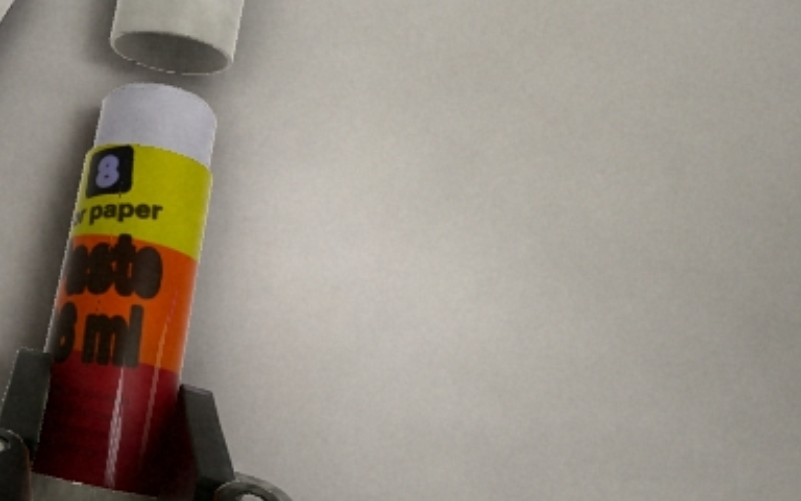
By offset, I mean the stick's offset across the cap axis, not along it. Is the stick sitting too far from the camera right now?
Yes

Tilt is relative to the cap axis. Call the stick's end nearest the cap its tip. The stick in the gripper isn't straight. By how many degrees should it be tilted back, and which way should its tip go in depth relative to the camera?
9°, tip toward the camera

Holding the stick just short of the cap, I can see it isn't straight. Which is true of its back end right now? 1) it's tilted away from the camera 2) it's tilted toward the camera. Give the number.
2
